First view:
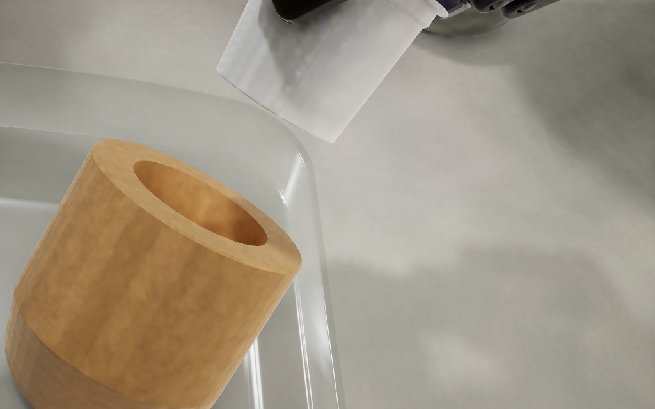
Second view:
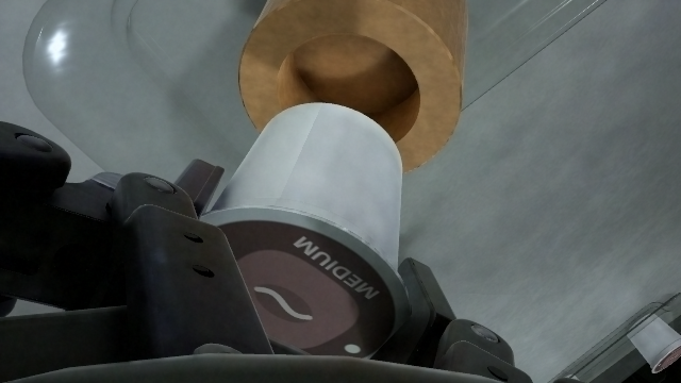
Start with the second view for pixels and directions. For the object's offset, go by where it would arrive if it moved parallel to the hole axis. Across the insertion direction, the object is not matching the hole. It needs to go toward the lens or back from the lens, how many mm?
Back from the lens, 4 mm.
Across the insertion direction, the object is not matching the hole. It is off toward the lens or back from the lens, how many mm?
Toward the lens, 4 mm.
